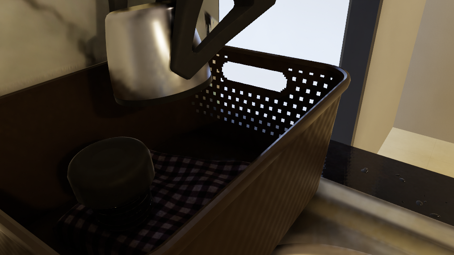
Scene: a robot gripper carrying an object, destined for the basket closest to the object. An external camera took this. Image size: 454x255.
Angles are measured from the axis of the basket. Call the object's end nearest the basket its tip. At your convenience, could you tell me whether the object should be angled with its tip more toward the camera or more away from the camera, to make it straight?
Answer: Away
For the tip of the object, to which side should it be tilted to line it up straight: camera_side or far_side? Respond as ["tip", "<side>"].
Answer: ["tip", "far_side"]
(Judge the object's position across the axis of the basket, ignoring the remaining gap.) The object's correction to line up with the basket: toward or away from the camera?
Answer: Toward
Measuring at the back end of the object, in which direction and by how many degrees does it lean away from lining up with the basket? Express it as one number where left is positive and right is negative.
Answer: +8°
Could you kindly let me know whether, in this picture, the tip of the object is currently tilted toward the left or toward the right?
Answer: The tip is tilted toward the right.
